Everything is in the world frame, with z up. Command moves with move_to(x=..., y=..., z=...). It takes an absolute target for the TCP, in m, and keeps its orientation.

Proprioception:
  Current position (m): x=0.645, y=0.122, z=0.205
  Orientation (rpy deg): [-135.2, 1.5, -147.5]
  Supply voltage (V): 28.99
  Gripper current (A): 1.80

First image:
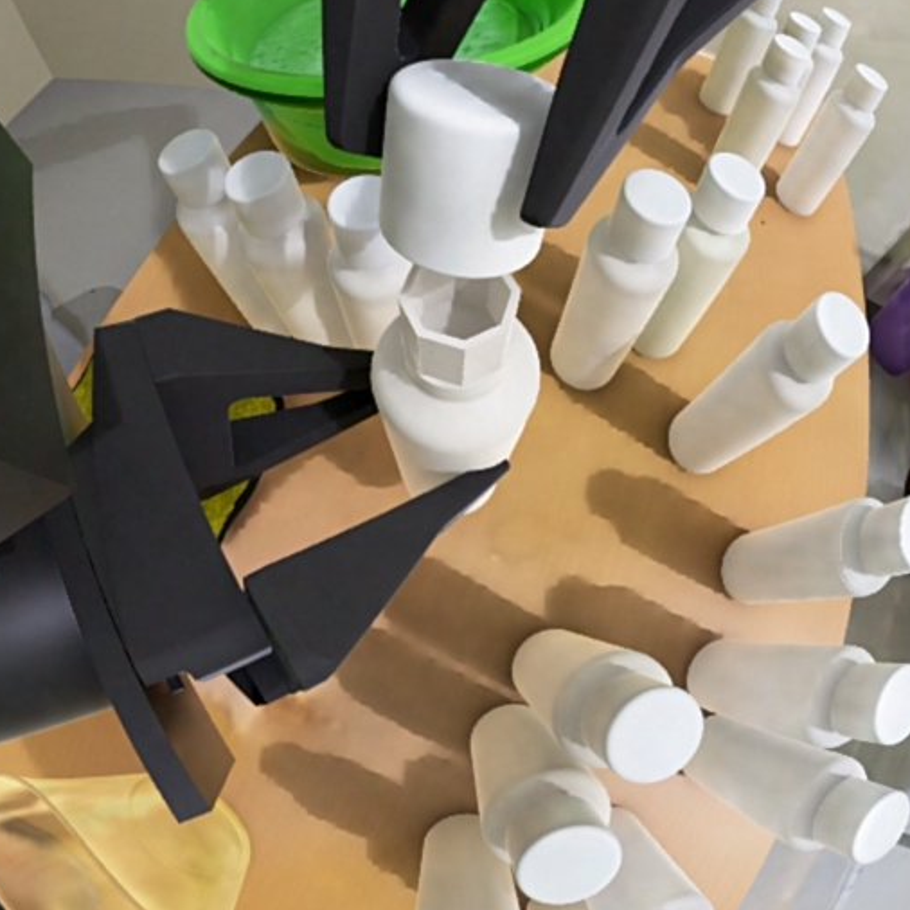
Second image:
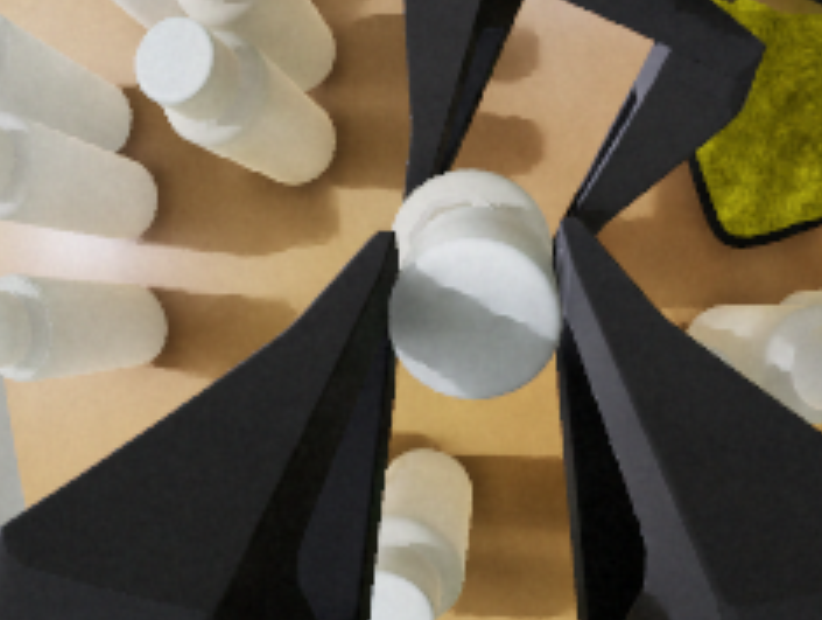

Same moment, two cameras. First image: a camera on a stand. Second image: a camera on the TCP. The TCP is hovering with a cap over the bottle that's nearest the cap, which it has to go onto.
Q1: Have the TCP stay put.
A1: move_to(x=0.645, y=0.122, z=0.205)
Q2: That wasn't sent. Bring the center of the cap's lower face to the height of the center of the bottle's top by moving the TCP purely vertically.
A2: move_to(x=0.645, y=0.122, z=0.196)
